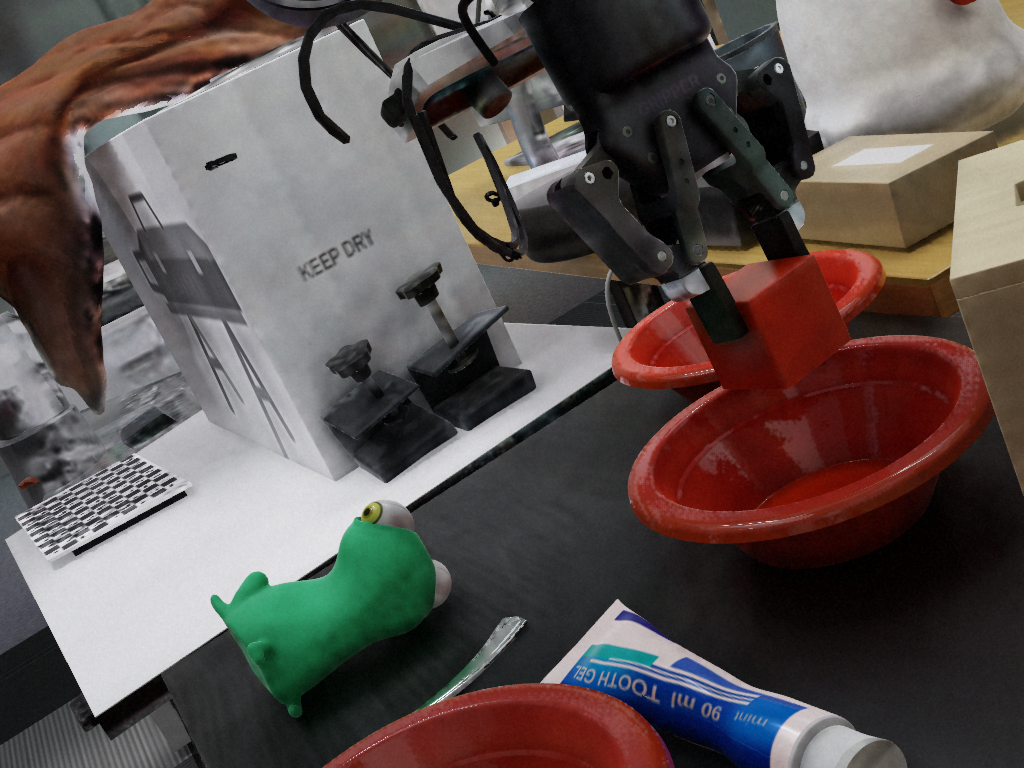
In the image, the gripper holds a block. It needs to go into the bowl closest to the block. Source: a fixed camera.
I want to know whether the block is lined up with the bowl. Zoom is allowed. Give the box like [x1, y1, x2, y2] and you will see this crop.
[464, 130, 1024, 690]
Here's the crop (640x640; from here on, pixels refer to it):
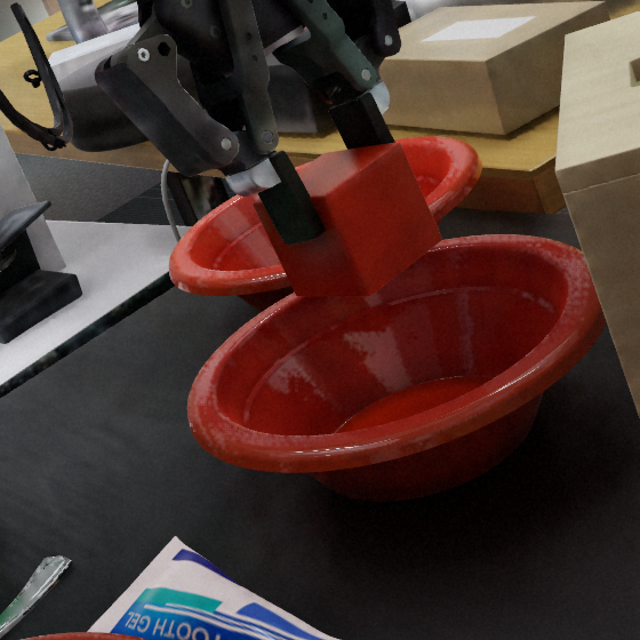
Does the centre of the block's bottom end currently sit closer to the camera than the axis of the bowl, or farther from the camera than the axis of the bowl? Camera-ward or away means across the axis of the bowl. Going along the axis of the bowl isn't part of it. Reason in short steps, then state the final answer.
Leading end at [368, 269], bowl at [384, 334]
Gap along the axis ≈ 21.9 mm
Pushed straight in, it lands at [386, 313]
Its miss has a component of 18.5 px farther from the camera
Scale that way ≈ 0.99 px/mm
Offset = 18.5 / 0.99 = 18.7 mm
So: farther
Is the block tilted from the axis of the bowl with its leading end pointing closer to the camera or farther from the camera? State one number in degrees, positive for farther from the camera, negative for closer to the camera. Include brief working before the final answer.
If it were straight, the block would be seen about 68° from end-on
It's seen about 71° from end-on
Its top leans 71 - 68 = 3° farther from the camera, so its leading end points closer to the camera
So: -3
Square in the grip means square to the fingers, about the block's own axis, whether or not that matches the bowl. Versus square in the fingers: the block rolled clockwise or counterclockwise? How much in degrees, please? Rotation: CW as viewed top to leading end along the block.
clockwise, 1 degree
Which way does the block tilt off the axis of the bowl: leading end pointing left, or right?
right
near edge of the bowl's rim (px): [415, 415]
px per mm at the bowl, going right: 2.5
